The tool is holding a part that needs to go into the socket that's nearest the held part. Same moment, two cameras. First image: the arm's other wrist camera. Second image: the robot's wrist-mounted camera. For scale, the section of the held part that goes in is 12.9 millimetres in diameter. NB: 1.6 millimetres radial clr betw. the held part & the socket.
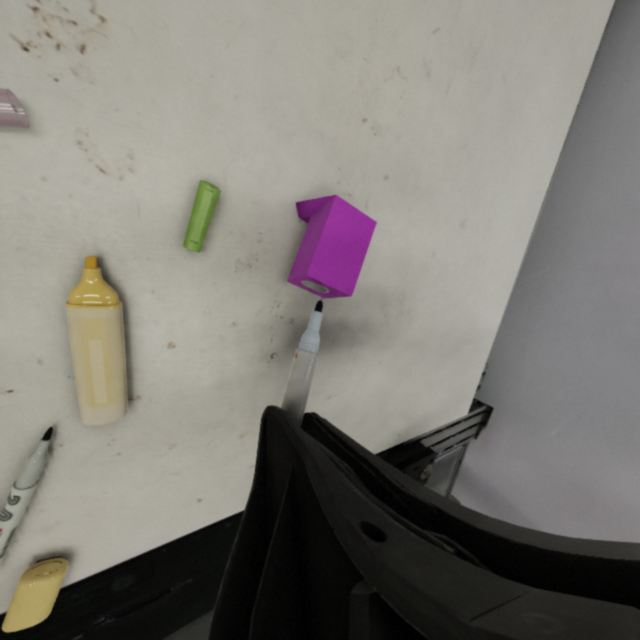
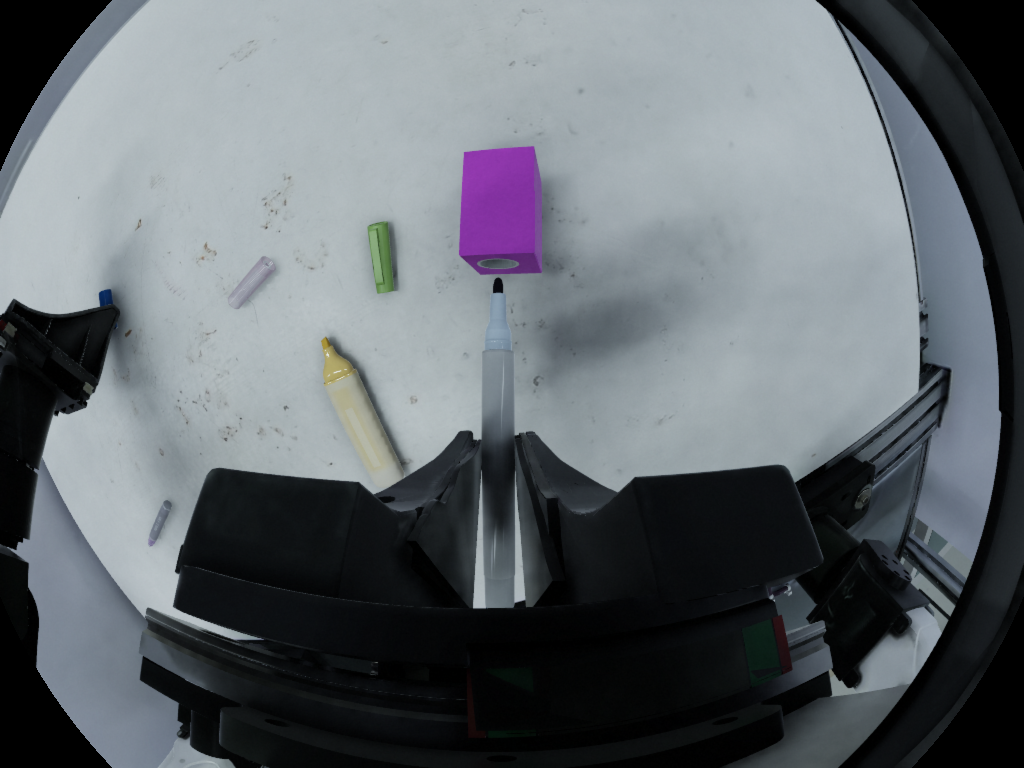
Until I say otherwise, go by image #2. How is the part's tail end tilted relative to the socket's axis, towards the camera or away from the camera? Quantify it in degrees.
Towards, 8°
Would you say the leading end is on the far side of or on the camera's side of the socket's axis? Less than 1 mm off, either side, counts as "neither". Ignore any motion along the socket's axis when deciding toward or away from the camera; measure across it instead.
Camera's side
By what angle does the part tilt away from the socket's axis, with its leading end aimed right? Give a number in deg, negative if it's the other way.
0
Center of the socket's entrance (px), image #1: [315, 286]
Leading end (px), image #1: [320, 300]
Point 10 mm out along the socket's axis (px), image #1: [309, 301]
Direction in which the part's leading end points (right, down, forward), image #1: [0.24, -0.95, 0.21]
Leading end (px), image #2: [498, 277]
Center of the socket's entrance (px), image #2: [498, 264]
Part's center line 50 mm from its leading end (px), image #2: [498, 399]
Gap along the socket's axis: 8.6 mm
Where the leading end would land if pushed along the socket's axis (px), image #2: [498, 257]
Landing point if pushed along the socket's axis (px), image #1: [325, 287]
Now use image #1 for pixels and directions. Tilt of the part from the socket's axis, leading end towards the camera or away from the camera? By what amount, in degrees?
Away, 6°
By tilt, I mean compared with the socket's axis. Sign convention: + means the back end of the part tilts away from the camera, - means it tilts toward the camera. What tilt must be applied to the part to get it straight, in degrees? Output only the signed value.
+6
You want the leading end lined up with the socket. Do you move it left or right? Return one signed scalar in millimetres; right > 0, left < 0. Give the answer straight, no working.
-6.0
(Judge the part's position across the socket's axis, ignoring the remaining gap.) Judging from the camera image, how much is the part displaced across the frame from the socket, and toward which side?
6.0 mm toward the right
